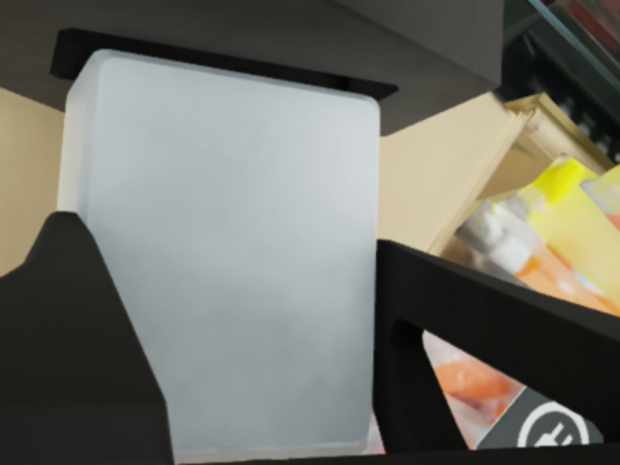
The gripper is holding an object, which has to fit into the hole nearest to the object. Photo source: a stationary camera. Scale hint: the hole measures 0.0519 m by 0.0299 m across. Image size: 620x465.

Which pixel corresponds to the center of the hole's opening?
(224, 81)
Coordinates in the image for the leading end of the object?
(227, 87)
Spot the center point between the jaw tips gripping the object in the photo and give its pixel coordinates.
(227, 263)
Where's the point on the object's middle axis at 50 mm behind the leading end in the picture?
(209, 400)
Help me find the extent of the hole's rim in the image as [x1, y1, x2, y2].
[48, 25, 405, 121]
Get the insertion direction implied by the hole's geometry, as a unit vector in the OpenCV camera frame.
[0.05, -0.99, 0.14]
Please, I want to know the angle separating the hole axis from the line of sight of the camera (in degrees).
75 deg
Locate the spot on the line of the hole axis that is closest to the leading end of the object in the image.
(224, 88)
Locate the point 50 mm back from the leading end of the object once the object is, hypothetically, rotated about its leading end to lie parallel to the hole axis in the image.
(202, 399)
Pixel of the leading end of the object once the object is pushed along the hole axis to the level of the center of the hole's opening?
(228, 81)
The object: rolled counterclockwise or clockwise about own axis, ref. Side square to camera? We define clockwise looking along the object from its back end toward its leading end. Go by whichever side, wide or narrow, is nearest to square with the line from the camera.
clockwise
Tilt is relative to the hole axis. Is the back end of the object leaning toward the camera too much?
Yes
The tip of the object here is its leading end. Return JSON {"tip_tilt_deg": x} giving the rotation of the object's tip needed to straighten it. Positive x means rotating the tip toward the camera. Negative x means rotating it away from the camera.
{"tip_tilt_deg": 2}
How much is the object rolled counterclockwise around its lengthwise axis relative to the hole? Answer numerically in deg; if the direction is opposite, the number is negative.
-4
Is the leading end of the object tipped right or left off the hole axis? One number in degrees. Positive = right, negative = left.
-1
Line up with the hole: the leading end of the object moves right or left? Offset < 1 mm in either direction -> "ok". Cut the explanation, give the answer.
ok
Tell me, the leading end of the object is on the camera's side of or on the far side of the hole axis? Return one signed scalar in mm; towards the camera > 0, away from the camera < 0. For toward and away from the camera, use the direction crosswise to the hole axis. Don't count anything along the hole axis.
0
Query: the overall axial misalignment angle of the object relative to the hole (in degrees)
3 deg
